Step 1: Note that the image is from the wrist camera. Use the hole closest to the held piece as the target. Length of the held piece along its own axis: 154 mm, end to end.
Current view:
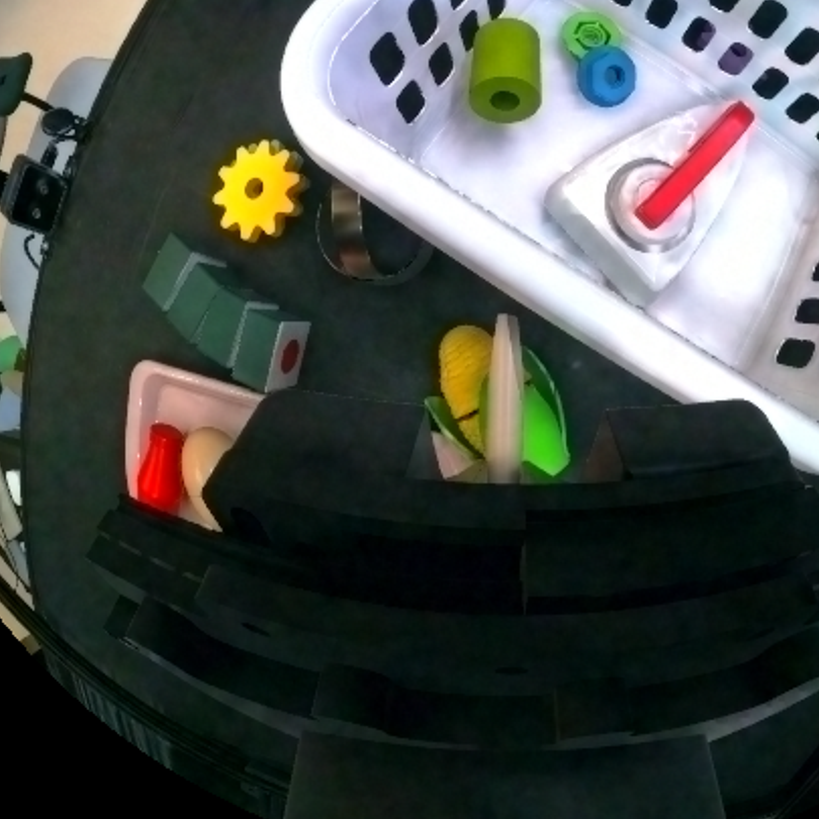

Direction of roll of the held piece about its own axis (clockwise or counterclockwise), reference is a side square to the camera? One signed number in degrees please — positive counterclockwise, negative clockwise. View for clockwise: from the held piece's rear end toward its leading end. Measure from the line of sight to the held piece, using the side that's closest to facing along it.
18

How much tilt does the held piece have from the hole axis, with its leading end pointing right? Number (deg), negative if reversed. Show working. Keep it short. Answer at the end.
Leading end at (508, 315)
50 mm back along its center line: (504, 458)
If it were straight, that would be at (506, 462)
The difference has a component of 2.2 px left
At about 3.07 px/mm, that's 2.2 / 3.07 = 0.7 mm
Its rear end leans asin(0.7 / 50) = 1° that way, so its leading end points right
=> 1

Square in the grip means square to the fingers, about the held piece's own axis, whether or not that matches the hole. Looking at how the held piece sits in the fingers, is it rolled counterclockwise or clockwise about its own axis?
counterclockwise

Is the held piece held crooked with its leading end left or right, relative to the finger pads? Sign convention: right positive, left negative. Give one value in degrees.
0

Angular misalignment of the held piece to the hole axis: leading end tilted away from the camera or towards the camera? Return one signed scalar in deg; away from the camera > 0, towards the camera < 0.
-11

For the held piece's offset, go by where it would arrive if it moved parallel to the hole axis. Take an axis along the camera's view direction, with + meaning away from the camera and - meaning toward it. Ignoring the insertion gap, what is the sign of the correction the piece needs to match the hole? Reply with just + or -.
+

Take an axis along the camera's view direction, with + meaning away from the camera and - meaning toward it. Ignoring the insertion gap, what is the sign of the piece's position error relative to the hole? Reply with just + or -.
-

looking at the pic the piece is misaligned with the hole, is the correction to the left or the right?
to the left

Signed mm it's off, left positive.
-3.2 mm

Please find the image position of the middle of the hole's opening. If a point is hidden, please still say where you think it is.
(504, 101)

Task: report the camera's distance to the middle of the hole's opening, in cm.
20.8 cm

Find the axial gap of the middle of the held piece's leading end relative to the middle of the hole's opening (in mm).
96.0 mm

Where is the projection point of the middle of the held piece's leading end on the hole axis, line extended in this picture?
(498, 316)

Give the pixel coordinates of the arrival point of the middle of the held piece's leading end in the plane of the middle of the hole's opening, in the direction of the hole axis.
(512, 97)

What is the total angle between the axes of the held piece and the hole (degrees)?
11°
